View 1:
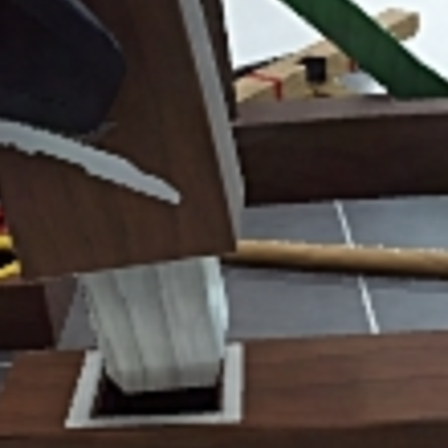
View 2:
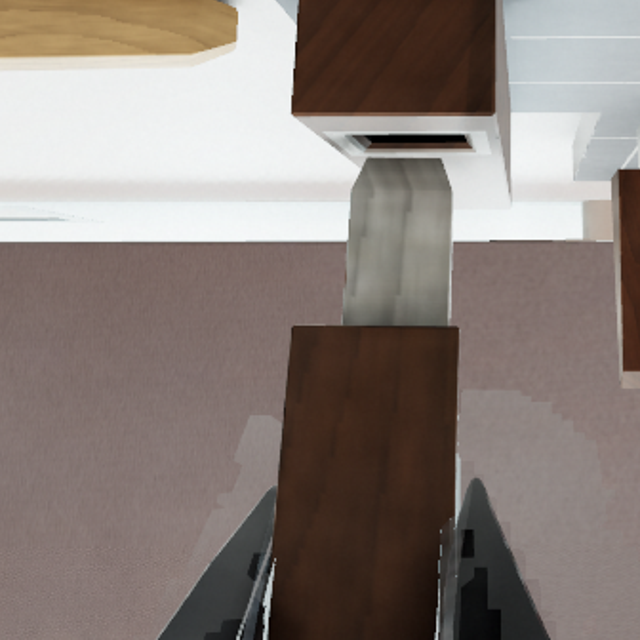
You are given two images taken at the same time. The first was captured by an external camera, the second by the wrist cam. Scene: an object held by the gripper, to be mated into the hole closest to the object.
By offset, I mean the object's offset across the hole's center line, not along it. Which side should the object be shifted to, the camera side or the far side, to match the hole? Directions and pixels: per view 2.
The camera side, 2.1 mm.

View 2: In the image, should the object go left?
No

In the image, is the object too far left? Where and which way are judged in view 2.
Yes

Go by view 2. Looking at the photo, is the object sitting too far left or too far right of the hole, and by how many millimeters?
Too far left, 0.6 mm

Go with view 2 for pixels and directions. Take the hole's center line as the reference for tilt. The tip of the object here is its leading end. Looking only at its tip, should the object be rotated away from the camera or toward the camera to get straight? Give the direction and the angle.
Toward the camera, 5°

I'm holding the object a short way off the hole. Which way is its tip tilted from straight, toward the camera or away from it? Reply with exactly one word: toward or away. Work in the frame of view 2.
away

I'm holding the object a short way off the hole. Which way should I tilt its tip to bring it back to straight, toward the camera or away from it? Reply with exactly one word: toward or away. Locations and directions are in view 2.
toward
